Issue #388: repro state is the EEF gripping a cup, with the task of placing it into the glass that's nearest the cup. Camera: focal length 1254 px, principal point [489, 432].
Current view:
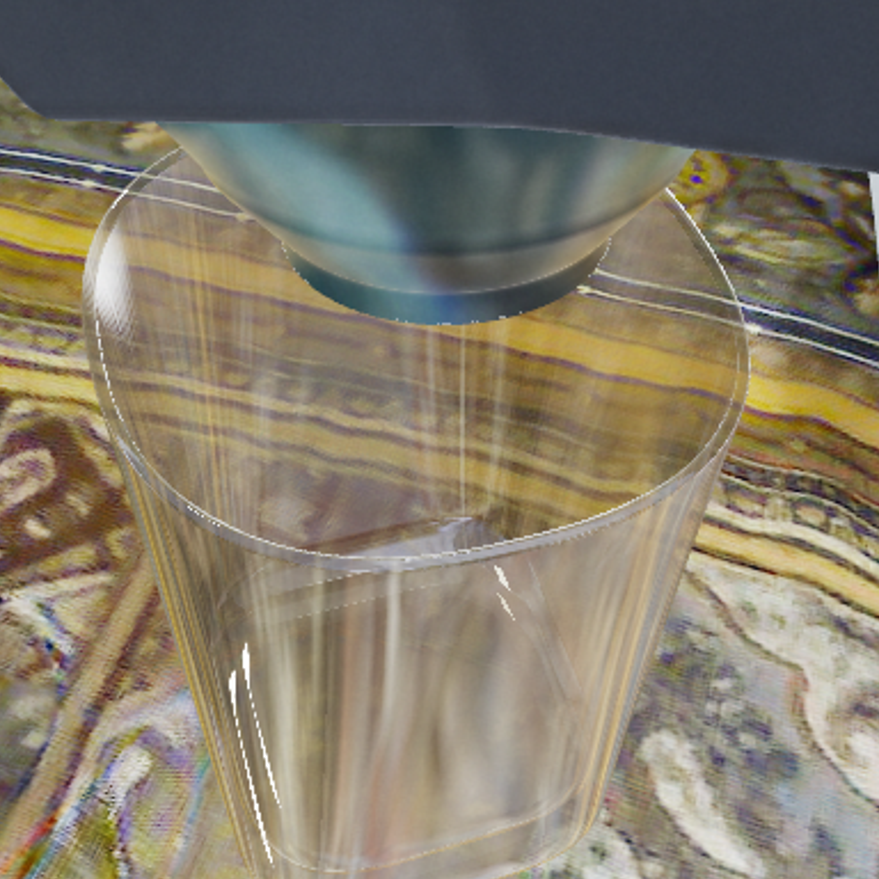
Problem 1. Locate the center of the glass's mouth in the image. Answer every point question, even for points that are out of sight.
[416, 290]
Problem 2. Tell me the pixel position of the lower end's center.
[446, 225]
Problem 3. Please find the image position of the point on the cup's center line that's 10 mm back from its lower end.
[444, 136]
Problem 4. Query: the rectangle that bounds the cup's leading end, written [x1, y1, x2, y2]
[280, 141, 610, 326]
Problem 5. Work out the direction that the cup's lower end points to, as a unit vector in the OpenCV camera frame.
[-0.01, 0.73, 0.68]
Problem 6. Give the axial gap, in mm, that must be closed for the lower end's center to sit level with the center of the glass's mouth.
7.8 mm
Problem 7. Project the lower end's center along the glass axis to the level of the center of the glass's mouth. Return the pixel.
[443, 282]
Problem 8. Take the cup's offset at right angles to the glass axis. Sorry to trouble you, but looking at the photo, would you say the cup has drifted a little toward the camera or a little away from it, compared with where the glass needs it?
away
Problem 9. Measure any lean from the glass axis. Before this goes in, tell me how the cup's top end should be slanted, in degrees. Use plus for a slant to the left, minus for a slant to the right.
-4°
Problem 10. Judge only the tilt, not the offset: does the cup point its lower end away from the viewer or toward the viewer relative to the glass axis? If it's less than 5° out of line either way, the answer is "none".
toward
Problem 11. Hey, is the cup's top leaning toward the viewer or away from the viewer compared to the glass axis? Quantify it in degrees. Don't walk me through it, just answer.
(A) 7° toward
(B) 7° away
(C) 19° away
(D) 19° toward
B
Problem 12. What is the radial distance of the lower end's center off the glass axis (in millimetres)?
3.1 mm
